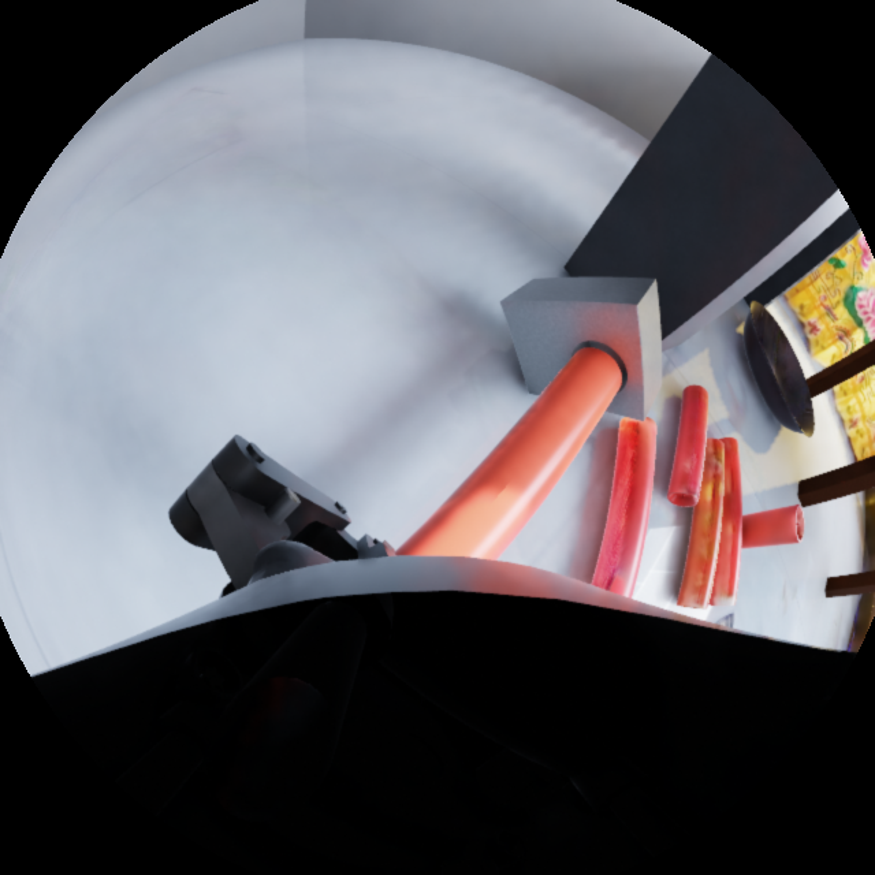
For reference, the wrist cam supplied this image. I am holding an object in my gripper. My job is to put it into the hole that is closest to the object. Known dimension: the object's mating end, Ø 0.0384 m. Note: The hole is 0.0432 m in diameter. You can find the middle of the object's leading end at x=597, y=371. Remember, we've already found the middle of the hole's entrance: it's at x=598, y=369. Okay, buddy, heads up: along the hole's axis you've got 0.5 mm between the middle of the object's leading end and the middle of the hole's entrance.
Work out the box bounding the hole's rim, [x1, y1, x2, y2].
[570, 340, 627, 394]
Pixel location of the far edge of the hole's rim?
x=585, y=386
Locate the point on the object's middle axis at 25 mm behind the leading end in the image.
x=581, y=392
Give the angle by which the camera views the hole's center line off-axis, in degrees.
41
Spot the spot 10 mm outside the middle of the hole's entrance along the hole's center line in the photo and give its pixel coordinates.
x=592, y=376
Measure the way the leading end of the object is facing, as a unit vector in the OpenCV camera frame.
[0.68, -0.65, 0.33]
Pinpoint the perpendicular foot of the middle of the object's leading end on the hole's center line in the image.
x=598, y=369
